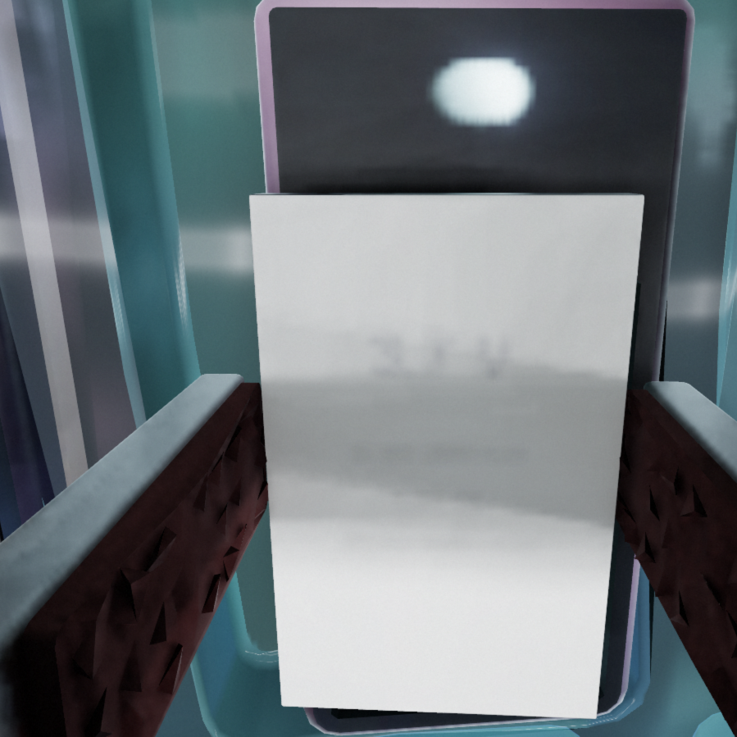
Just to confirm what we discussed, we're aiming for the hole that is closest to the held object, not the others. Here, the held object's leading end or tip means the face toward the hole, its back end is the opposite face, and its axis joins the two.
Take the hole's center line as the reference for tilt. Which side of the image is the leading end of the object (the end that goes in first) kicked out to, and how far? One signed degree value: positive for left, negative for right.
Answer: -6°
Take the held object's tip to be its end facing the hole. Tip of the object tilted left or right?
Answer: Right
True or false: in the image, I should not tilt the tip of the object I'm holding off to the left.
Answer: False
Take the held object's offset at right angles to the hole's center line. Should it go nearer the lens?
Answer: No
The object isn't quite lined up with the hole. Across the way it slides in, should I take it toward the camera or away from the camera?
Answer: away
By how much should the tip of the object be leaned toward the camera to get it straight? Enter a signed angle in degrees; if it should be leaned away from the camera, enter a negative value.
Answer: 2°
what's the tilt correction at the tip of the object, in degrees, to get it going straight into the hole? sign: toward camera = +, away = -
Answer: +2°
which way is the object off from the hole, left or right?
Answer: left
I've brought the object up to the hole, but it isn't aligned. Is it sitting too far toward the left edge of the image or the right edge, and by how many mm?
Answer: The left edge, 2.5 mm
